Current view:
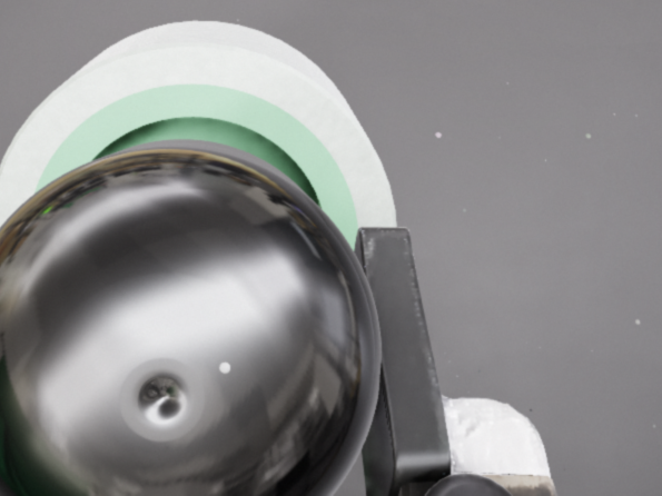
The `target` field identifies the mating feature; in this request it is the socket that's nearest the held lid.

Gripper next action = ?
Swing the held lid's back end 12° further from the camera, pivoting on its leading end. Move the held lid 7.7 mm further from the camera. Then slide it straight in.
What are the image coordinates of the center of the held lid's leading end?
[183, 304]
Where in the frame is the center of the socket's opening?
[194, 247]
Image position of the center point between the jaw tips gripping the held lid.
[178, 252]
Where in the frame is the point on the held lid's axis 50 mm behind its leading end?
[164, 391]
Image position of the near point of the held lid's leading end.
[210, 141]
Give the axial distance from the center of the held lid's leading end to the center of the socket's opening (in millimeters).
50.1 mm
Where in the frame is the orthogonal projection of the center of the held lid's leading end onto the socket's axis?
[178, 348]
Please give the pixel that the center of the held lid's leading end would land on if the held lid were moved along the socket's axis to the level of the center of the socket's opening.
[198, 213]
